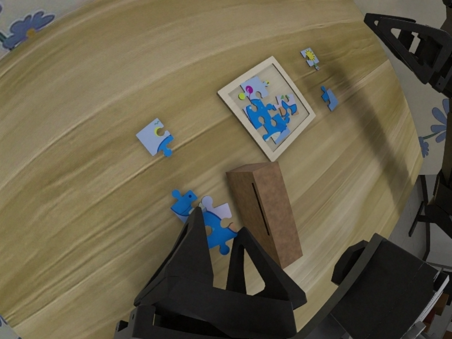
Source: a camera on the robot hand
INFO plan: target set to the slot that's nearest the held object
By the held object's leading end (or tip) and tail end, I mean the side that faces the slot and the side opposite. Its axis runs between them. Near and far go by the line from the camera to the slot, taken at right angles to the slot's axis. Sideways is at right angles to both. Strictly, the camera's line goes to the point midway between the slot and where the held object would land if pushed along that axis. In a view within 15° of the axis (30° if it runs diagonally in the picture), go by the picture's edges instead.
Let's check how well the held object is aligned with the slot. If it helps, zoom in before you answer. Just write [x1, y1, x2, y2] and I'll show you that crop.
[170, 130, 300, 260]
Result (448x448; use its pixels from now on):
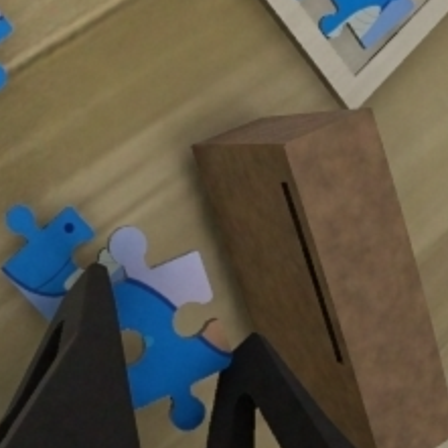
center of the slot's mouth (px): (314, 277)
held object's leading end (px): (215, 307)
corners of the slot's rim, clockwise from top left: (280, 181), (286, 182), (344, 365), (337, 362)
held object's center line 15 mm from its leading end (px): (158, 332)
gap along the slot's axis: 30.9 mm
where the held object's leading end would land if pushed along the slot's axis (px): (321, 255)

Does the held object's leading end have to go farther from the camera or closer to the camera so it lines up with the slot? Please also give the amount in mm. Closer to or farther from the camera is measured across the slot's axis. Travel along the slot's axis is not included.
10.2 mm farther

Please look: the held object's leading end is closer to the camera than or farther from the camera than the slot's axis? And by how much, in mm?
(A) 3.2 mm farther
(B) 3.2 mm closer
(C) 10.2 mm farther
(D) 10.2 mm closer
D

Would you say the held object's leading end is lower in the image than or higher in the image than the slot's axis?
higher

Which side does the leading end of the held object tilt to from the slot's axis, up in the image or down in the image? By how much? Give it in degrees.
1 deg down
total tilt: 1 deg
